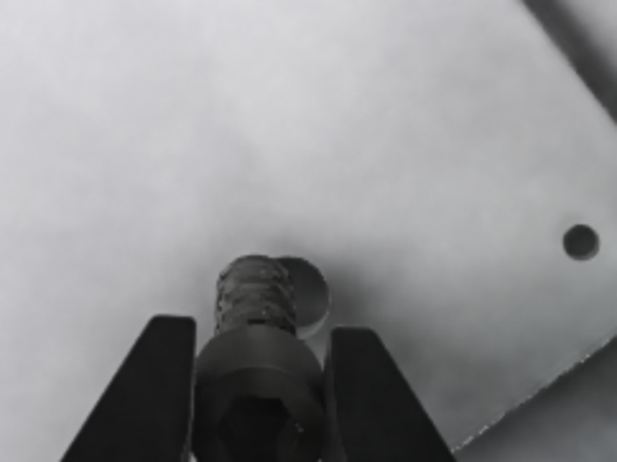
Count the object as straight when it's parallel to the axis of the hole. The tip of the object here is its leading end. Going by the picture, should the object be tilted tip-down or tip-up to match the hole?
tip-down
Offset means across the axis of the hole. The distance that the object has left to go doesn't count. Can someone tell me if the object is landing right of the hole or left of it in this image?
It's landing left of it.
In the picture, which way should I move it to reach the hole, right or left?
right
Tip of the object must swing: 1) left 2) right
2
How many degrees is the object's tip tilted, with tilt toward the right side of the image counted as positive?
-8°
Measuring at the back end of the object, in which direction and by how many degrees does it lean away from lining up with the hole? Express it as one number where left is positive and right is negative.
-8°
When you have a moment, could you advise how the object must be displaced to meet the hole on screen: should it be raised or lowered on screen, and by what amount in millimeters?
Lowered, 2 mm
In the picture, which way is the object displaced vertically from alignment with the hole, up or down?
Up
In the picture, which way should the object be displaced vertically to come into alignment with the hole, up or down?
Down
